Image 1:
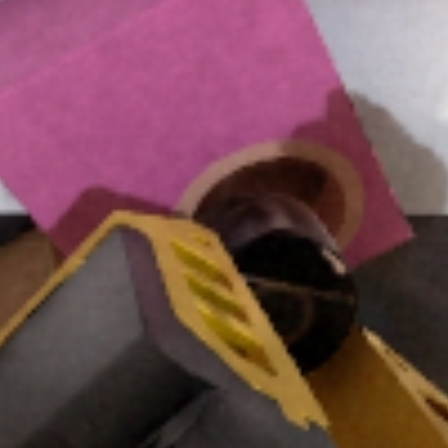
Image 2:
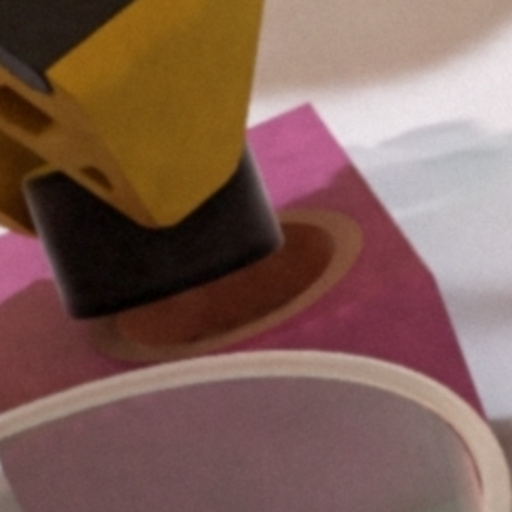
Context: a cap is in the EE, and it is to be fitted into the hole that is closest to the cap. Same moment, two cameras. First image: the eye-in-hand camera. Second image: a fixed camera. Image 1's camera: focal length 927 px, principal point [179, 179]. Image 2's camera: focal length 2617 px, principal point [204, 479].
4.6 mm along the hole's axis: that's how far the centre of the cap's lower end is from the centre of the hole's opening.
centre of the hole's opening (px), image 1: [268, 222]
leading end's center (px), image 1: [253, 262]
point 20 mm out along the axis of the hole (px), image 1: [298, 295]
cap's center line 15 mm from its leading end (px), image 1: [270, 301]
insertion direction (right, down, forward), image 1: [-0.20, -0.61, 0.77]
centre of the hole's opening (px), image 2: [225, 282]
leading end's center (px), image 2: [176, 280]
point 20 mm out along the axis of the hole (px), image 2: [172, 153]
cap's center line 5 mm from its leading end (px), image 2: [163, 244]
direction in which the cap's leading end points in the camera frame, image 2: [0.33, 0.92, 0.19]
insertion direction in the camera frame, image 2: [0.36, 0.82, 0.45]
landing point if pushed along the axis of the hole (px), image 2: [188, 308]
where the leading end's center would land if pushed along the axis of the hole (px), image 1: [247, 247]

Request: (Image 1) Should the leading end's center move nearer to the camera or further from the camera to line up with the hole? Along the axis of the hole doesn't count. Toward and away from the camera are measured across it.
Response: nearer

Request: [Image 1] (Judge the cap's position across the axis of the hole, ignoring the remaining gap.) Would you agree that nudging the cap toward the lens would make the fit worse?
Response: No

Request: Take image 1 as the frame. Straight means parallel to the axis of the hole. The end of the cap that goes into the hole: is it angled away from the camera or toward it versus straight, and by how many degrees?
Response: Away from the camera, 16°

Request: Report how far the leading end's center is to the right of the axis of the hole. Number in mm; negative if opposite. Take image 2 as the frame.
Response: -6.0

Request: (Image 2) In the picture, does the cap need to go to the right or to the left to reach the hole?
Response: It needs to go to the right.

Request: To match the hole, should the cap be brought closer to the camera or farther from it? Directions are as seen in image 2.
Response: Farther
